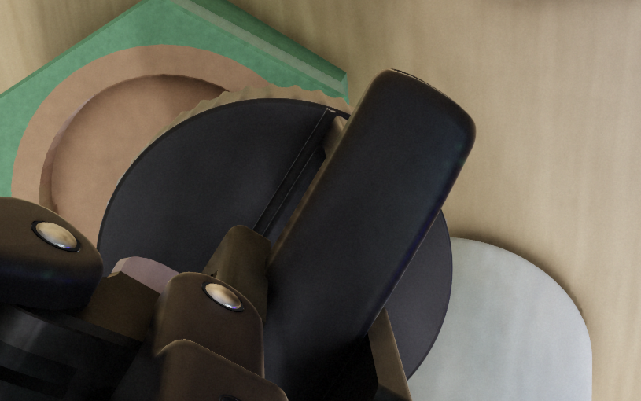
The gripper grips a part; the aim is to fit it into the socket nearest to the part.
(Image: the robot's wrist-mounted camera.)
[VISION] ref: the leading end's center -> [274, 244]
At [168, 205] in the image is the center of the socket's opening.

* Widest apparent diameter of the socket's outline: 263 px
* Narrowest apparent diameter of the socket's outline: 249 px
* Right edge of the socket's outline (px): [299, 206]
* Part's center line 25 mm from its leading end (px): [273, 285]
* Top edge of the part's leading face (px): [274, 83]
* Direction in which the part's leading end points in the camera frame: [0.01, -0.28, 0.96]
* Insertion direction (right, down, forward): [0.02, -0.27, 0.96]
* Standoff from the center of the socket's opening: 51 mm
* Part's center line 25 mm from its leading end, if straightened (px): [271, 284]
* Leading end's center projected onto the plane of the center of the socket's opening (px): [279, 189]
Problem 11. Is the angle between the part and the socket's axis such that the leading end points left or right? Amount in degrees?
1 deg left
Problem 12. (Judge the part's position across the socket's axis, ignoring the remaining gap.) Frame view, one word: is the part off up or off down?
up
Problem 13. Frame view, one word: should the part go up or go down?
down
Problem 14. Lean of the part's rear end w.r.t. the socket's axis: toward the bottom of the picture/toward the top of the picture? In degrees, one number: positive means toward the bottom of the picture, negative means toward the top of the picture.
0
